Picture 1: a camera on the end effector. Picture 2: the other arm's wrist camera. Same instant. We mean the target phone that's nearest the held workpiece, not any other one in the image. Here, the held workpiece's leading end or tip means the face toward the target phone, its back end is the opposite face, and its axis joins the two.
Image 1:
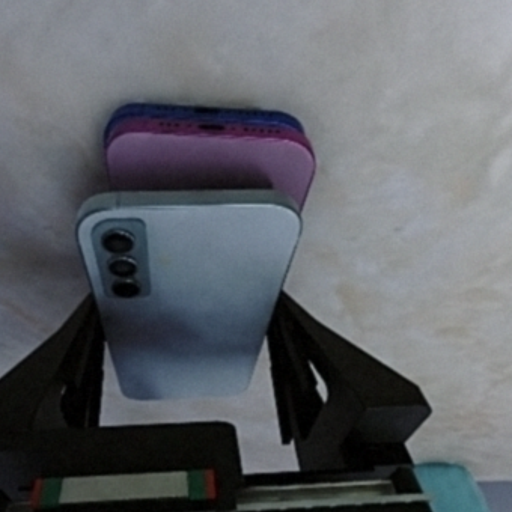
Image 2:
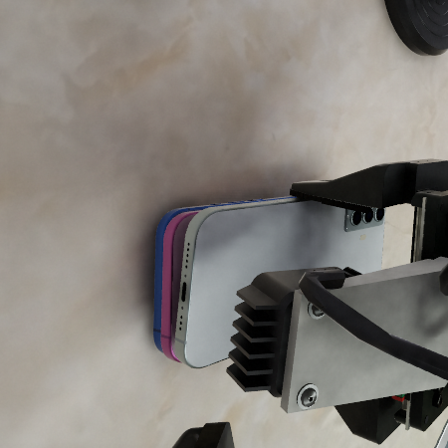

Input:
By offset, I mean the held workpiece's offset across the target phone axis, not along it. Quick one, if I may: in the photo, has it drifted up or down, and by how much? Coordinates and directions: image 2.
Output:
Up, 2.5 mm
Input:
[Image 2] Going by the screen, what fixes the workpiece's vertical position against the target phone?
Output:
Bring it lower
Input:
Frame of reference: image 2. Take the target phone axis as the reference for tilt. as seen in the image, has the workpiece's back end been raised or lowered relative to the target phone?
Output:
it's been lowered.
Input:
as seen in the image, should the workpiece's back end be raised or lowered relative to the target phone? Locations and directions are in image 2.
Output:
it should be raised.
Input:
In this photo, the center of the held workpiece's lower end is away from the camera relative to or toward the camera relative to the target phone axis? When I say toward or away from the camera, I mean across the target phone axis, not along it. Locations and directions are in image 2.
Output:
toward
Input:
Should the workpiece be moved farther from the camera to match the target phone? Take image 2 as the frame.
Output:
Yes
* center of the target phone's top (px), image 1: (199, 279)
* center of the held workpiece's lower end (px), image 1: (186, 320)
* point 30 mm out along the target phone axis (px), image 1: (195, 336)
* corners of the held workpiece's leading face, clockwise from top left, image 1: (70, 190), (306, 186), (243, 384), (124, 388)
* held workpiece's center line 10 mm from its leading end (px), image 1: (187, 339)
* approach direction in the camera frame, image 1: [0.09, -0.77, 0.63]
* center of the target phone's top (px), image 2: (283, 265)
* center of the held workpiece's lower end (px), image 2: (294, 262)
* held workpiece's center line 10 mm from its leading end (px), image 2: (307, 266)
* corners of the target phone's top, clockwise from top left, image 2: (171, 215), (361, 193), (364, 302), (168, 372)
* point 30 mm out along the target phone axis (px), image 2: (321, 270)
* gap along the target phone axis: 17.4 mm
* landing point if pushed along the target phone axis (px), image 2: (272, 259)
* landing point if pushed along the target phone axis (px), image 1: (189, 289)
